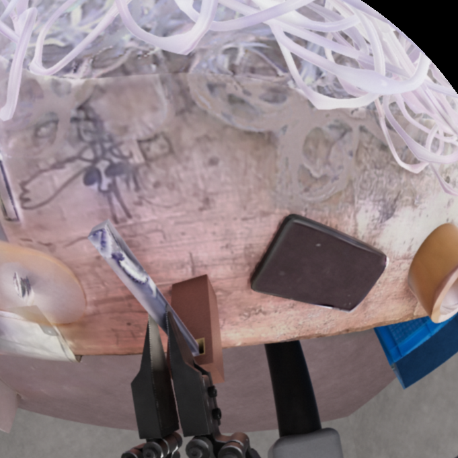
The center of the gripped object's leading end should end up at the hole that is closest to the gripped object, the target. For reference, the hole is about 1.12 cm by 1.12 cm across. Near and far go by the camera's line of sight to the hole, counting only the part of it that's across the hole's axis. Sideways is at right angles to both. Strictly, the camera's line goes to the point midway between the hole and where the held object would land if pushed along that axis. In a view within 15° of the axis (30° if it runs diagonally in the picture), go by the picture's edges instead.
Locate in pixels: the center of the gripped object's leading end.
(193, 351)
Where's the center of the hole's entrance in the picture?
(195, 347)
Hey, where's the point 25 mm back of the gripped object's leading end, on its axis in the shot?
(176, 330)
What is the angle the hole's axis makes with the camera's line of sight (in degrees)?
38.7
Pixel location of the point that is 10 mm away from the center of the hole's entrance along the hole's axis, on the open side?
(189, 339)
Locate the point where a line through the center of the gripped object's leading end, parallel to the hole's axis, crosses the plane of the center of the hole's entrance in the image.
(195, 354)
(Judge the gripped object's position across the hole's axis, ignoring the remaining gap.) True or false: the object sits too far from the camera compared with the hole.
False
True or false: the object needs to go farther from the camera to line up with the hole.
True
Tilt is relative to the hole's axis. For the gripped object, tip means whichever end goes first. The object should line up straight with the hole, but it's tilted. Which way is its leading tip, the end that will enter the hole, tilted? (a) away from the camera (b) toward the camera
a
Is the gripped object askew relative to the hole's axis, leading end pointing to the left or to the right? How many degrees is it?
3.0° right
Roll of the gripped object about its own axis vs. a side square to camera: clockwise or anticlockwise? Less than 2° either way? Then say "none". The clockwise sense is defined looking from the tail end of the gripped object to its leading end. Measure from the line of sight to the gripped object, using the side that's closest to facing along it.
Clockwise
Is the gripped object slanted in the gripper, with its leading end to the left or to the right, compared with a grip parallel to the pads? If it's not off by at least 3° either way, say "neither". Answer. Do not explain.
neither
